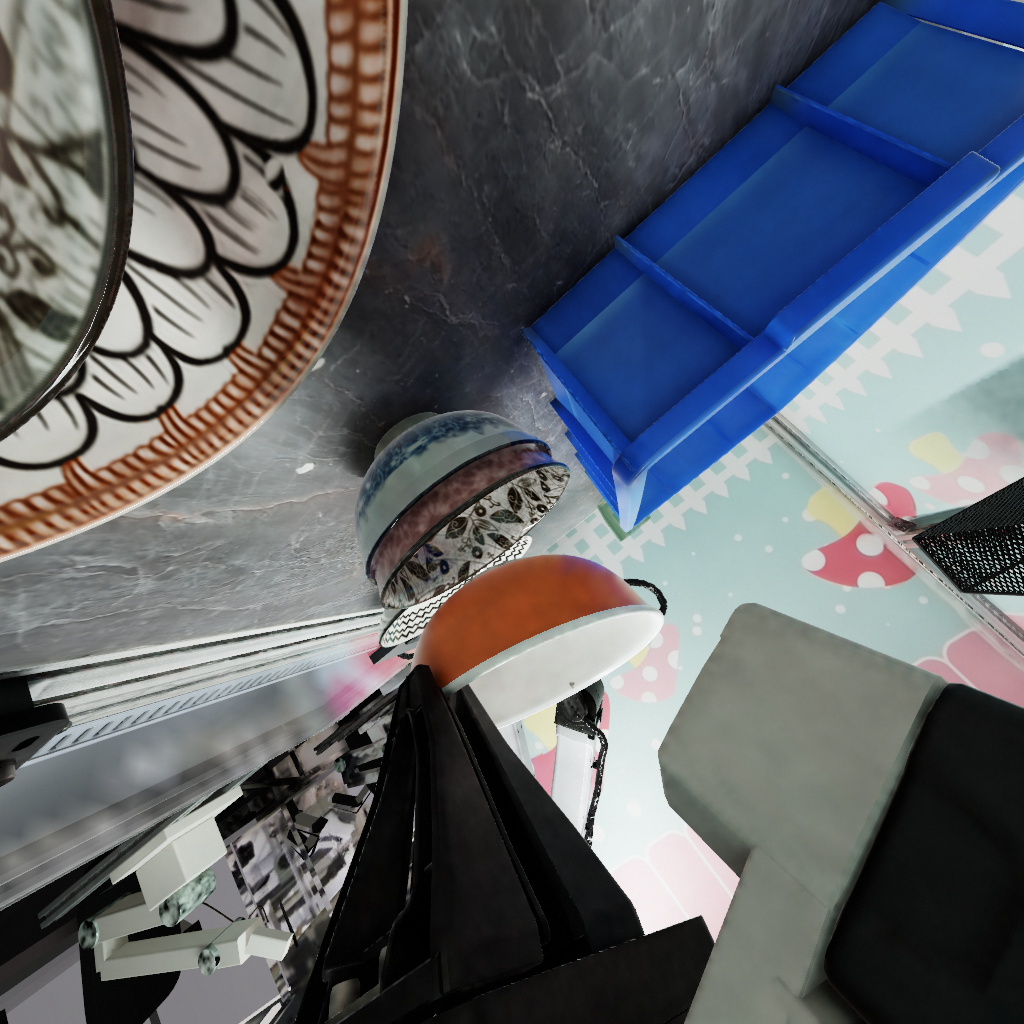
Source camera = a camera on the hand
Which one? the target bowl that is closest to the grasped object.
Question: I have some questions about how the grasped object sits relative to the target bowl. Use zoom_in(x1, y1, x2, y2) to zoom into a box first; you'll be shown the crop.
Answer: zoom_in(290, 350, 720, 780)
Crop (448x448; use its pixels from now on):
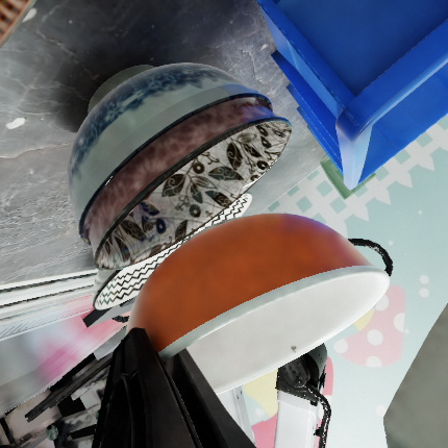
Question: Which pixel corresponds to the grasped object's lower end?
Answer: [221, 247]
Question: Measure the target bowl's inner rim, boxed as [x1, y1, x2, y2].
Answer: [100, 122, 288, 267]
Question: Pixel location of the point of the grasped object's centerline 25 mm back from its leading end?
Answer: [242, 294]
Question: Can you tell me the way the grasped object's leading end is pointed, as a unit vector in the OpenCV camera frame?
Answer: [-0.38, -0.73, 0.57]
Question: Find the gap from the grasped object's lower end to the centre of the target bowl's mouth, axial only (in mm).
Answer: 26.0 mm
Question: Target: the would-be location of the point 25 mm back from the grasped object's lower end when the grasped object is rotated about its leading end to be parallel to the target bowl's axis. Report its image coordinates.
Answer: [253, 290]
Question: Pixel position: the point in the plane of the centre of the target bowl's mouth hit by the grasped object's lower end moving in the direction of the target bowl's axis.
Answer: [191, 205]
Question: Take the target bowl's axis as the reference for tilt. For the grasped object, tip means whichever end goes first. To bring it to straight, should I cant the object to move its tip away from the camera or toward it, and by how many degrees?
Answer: Tip toward the camera, 18.5°
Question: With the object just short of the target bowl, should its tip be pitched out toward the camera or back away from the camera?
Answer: Out toward the camera
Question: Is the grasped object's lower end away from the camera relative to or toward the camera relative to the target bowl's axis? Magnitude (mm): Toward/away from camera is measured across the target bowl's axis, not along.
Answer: toward, 1.7 mm
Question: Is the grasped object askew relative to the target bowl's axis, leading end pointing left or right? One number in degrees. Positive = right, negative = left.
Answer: 10.9
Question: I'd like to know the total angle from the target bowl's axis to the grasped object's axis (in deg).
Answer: 21.4°
